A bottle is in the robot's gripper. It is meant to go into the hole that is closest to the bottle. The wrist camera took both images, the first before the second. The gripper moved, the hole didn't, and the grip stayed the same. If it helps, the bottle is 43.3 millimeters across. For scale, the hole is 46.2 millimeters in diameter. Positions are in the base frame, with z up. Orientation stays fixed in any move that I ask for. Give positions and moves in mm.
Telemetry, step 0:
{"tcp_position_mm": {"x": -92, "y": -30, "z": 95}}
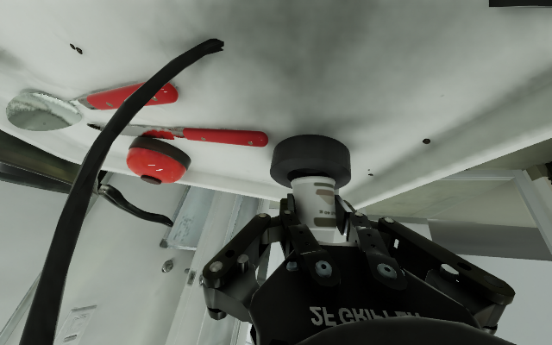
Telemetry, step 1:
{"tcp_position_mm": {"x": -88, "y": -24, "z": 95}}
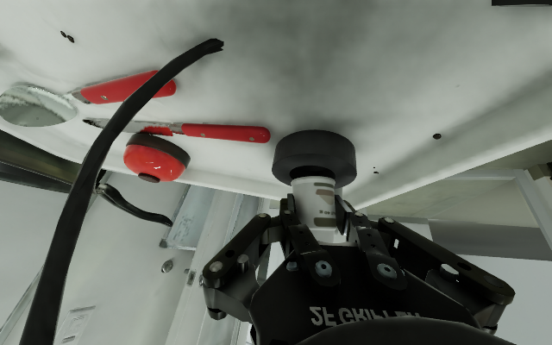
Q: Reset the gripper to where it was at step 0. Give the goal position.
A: {"x": -92, "y": -30, "z": 95}
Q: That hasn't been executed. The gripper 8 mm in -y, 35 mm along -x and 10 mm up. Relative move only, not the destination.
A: {"x": -35, "y": -8, "z": 10}
